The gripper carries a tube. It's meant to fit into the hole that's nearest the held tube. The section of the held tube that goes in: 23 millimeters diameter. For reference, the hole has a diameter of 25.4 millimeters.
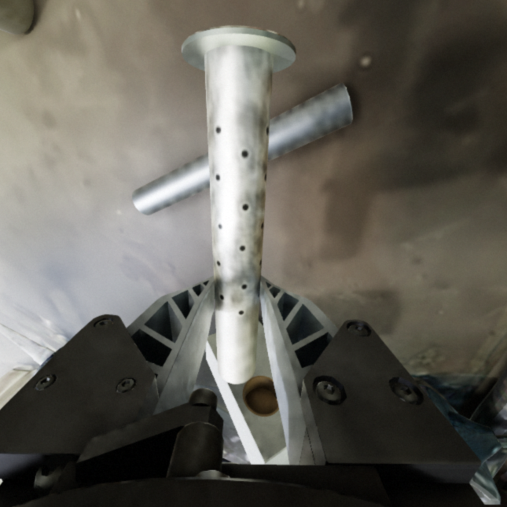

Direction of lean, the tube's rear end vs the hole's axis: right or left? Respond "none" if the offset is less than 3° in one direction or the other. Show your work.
Leading end at (236, 366)
50 mm back along its center line: (237, 299)
If it were straight, that would be at (239, 301)
The difference has a component of 2.3 px left
At about 1.94 px/mm, that's 2.3 / 1.94 = 1.2 mm
Its rear end leans asin(1.2 / 50) = 1° that way, so its leading end points right
So: none

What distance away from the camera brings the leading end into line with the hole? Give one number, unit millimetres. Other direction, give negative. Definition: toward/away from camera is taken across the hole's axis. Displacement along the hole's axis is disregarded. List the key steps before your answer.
Leading end at (236, 366), hole at (262, 394)
Gap along the axis ≈ 35.2 mm
Pushed straight in, it lands at (235, 401)
Its miss has a component of 10.0 px towards the camera
Scale that way ≈ 1.5 px/mm
Offset = 10.0 / 1.5 = 6.7 mm
So: 6.7

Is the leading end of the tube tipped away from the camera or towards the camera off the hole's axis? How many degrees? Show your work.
If it were straight, the tube would be seen about 36° from end-on
It's seen about 38° from end-on
Its rear end leans 38 - 36 = 2° away from the camera, so its leading end points towards the camera
So: towards, 2°
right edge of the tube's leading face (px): (255, 368)
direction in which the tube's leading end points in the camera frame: [-0.02, 0.91, 0.41]
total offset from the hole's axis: 19.3 mm
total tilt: 2°
